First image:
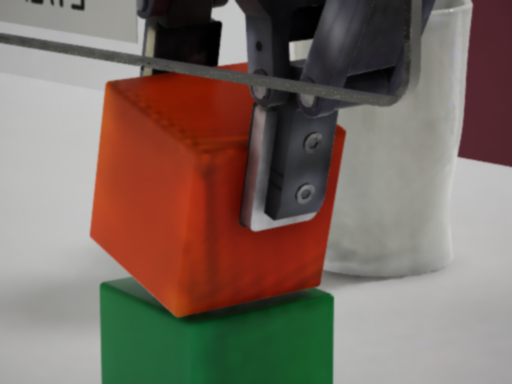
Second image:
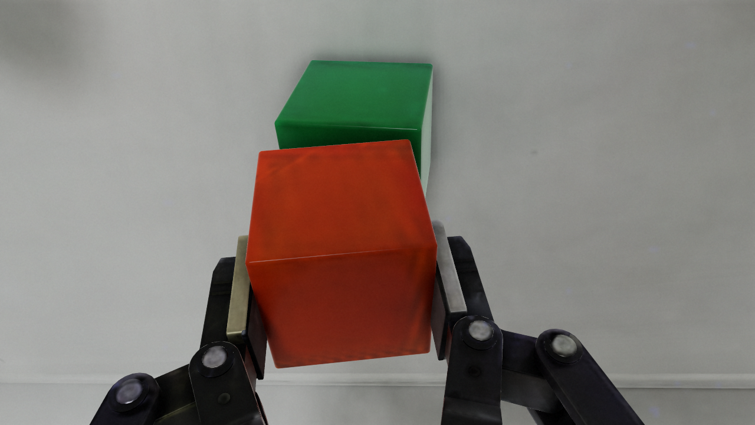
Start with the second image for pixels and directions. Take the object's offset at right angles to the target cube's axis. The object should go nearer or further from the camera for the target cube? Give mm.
Nearer, 3.0 mm.
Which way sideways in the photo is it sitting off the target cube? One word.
left
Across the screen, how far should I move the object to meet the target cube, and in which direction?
1.6 mm to the right
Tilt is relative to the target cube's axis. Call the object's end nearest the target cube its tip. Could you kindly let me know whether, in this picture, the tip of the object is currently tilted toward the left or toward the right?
The tip is tilted toward the left.
